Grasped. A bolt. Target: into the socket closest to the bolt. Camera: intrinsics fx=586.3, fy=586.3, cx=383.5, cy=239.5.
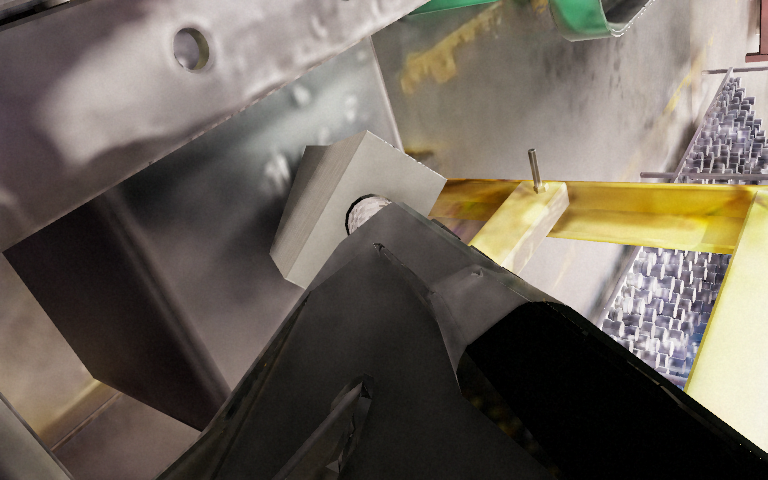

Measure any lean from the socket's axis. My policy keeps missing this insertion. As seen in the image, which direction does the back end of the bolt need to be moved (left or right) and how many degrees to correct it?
Right, 7.7 degrees

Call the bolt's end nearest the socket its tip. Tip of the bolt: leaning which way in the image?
Right

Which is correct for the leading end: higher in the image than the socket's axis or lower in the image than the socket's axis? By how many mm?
Higher, 0.3 mm

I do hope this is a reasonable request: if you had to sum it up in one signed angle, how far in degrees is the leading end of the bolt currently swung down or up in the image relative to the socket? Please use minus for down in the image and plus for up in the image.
+11.6°

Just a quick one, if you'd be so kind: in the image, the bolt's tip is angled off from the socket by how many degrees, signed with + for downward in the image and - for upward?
-11.6°
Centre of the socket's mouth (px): (373, 222)
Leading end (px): (374, 221)

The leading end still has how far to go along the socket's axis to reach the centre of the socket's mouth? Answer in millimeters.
Unclear when looking along the axis: roughly 0 to 9 mm. A look from the side would help.
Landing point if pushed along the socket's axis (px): (371, 220)
